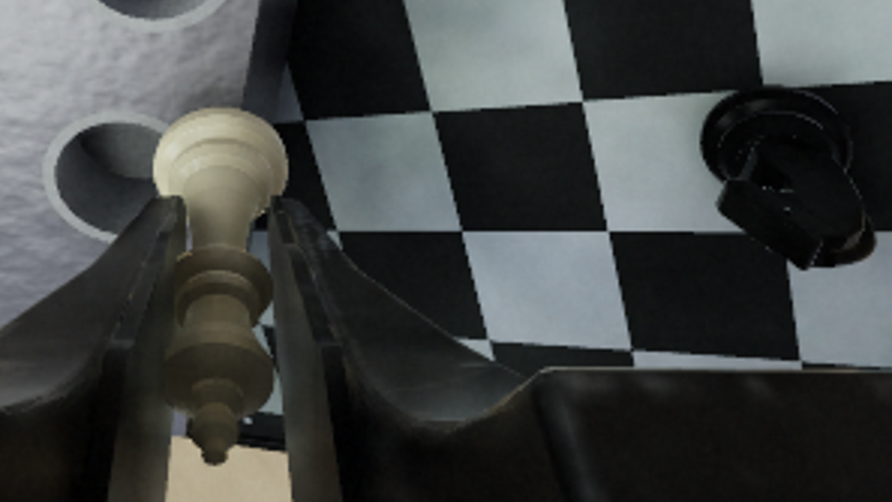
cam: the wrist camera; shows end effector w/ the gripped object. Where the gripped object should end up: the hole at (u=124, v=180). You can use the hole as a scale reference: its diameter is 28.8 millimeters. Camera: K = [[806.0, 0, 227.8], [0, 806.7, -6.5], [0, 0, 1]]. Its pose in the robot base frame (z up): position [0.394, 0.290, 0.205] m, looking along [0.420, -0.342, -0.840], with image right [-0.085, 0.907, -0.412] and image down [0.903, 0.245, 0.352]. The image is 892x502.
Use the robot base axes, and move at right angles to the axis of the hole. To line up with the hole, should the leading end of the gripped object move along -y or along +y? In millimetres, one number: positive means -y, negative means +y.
18
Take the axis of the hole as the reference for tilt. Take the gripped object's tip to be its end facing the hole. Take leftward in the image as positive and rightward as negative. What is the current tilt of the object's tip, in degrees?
2°
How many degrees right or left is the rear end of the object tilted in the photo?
2° right.
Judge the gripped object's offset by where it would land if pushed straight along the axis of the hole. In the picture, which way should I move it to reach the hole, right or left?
left
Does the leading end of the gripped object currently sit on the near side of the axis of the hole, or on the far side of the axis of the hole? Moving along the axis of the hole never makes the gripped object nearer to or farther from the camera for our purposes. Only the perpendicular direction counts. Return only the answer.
Near side
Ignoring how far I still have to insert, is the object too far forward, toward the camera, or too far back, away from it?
It's too far forward.
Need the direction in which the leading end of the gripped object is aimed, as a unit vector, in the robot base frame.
[-0.02, -0.41, -0.91]
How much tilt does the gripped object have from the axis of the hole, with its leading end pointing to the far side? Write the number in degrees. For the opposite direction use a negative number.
-1
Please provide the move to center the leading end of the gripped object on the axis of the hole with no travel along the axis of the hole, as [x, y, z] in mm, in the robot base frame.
[10.1, -17.9, 7.3]
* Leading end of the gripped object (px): (221, 160)
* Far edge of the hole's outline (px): (117, 234)
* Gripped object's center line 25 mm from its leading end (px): (218, 253)
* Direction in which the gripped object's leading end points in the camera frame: [0.01, -0.44, 0.90]
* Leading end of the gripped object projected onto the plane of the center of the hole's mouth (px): (221, 149)
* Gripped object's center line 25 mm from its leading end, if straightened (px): (214, 251)
